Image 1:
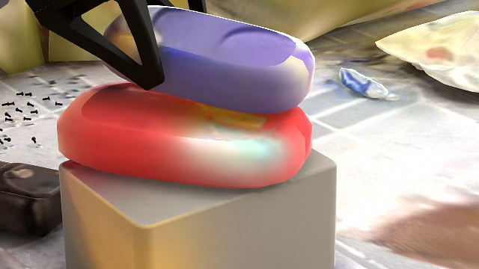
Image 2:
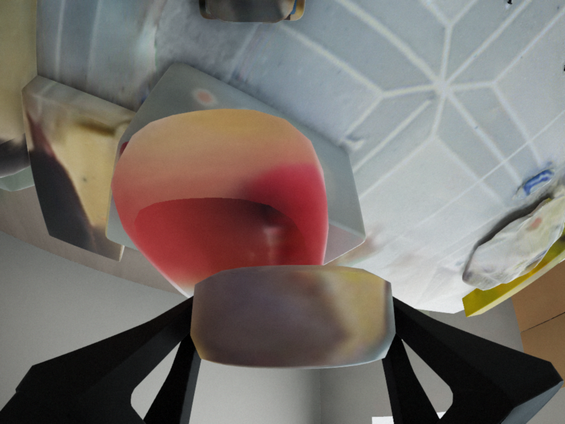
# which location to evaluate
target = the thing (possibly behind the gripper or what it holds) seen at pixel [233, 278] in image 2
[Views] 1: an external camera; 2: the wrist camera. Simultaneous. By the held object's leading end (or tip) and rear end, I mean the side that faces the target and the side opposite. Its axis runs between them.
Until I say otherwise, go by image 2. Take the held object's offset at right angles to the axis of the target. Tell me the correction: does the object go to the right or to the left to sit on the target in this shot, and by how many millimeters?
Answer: To the left, 28 millimeters
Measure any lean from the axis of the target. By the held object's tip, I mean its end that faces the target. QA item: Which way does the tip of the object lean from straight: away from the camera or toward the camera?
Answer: The tip leans 7.3° toward the camera.
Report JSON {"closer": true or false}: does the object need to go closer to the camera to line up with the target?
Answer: {"closer": true}
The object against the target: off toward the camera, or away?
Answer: away
